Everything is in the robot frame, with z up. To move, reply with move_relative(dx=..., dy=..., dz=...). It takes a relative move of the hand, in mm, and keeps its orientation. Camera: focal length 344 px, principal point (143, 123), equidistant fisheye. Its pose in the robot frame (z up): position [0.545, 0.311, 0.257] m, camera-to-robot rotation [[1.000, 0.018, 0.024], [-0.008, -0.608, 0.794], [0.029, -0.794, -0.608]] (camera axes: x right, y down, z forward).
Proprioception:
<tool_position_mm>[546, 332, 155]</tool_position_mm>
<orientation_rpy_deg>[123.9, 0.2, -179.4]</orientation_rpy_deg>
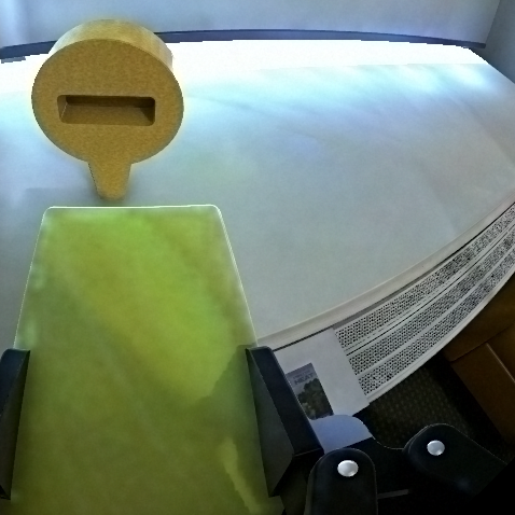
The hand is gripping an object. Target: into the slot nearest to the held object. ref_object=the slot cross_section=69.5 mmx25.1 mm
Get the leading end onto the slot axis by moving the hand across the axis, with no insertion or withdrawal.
move_relative(dx=-25, dy=1, dz=-29)

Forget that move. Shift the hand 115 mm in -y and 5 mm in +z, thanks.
move_relative(dx=0, dy=-115, dz=5)
